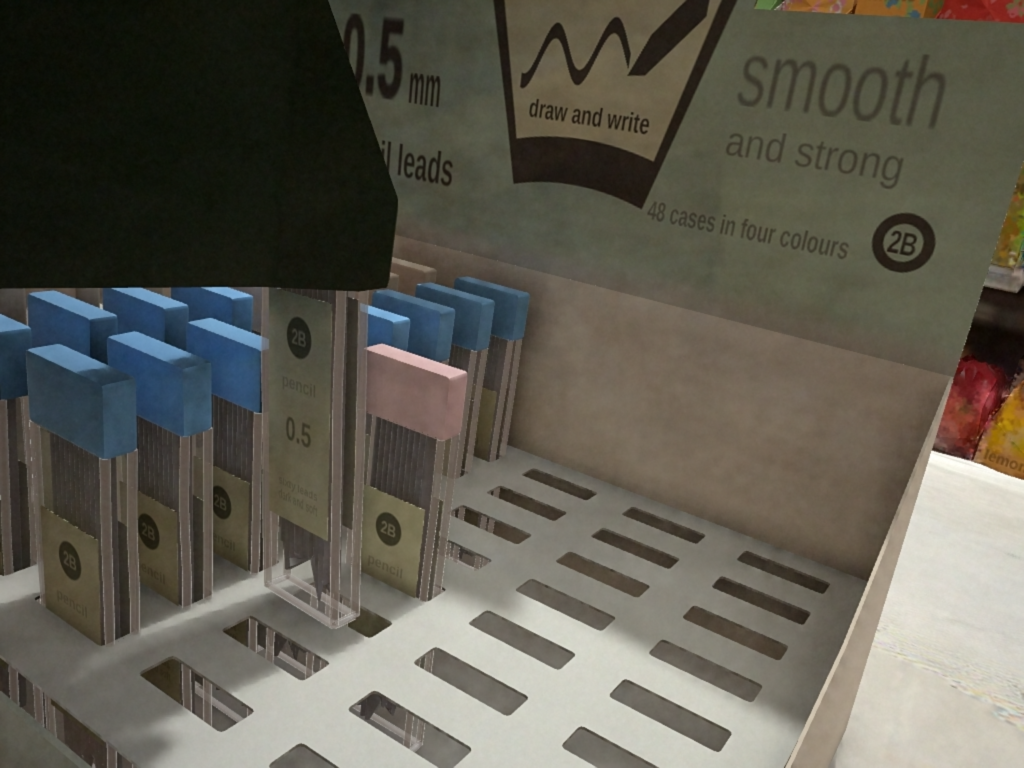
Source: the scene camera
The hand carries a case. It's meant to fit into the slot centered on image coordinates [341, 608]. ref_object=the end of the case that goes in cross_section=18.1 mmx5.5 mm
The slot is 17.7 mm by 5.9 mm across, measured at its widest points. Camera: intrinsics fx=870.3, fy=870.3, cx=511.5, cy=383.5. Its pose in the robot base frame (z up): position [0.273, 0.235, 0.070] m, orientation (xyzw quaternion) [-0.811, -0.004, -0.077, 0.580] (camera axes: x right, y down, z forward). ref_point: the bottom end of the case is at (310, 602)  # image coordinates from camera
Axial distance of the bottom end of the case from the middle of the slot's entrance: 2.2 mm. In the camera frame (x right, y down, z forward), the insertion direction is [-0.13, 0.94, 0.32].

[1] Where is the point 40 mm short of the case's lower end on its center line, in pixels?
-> (313, 359)
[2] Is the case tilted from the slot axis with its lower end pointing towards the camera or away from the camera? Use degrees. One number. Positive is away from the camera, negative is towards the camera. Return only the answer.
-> -3
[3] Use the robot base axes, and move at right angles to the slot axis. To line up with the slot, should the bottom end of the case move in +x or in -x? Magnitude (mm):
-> +x, 5 mm
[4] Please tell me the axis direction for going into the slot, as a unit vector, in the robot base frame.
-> [0.00, 0.00, -1.00]
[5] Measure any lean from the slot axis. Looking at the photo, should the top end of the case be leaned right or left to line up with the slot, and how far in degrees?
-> Right, 3°
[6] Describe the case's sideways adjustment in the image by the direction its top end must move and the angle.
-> Right, 3°
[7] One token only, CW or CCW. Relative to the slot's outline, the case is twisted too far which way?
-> CW
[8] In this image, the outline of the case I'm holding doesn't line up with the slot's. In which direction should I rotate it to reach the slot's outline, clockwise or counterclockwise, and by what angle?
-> Counterclockwise, 6°.
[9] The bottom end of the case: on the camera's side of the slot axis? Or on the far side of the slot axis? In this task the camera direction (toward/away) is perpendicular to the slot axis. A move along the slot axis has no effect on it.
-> camera's side
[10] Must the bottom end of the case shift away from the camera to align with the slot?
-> yes
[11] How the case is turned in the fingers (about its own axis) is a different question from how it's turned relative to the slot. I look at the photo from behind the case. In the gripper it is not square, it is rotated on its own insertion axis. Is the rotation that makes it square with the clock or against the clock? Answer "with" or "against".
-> against
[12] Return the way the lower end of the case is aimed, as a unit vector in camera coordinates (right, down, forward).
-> [-0.08, 0.96, 0.28]
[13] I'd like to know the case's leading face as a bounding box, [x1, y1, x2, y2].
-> [261, 575, 361, 632]
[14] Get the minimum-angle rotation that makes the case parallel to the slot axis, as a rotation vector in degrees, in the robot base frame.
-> [2, 3, 0]
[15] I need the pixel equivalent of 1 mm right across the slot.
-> 6.2
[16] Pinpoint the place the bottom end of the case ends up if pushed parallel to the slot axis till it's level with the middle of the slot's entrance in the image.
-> (309, 614)
